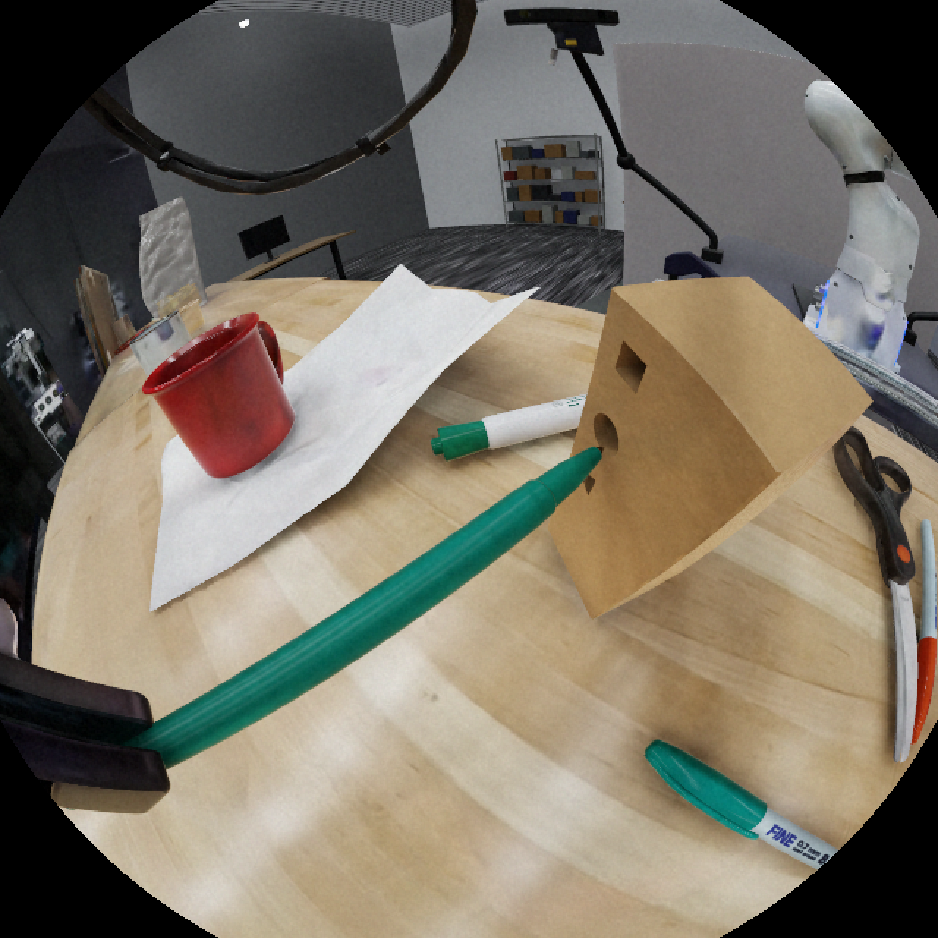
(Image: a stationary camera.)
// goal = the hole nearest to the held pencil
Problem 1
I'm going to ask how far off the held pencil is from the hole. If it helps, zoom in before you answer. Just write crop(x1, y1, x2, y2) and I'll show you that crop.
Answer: crop(460, 340, 660, 540)
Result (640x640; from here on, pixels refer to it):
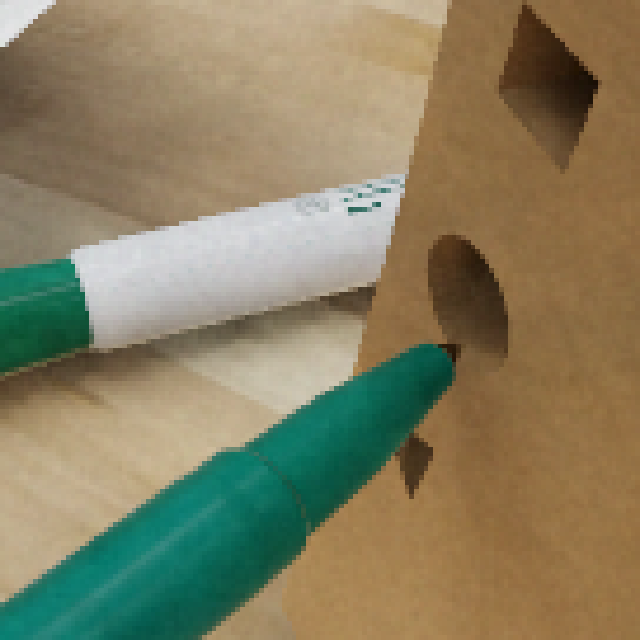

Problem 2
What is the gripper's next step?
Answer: Tilt the held pencil's rear end 13 degrees toward the top of the picture and 17 degrees further from the camera, pivoting on its leading end. Move the held pencil 2.3 mm toward the top of the picture and 2.4 mm nearer to the camera. Then push it straight in.

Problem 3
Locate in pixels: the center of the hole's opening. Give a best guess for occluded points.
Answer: (467, 304)

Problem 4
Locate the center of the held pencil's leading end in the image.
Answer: (460, 343)

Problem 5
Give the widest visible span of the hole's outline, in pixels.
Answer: 147 px

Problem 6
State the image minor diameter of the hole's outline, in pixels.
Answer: 70 px

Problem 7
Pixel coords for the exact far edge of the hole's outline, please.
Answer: (436, 317)

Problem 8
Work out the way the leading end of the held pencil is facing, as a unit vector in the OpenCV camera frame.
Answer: [0.77, -0.49, 0.42]

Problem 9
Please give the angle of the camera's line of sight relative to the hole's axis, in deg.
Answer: 61 degrees

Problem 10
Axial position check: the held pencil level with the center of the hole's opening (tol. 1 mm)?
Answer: yes

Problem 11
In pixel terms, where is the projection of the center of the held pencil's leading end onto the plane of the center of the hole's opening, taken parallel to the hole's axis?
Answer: (463, 342)

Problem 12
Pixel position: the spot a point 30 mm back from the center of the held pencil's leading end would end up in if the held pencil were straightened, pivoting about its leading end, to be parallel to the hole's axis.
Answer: (61, 486)
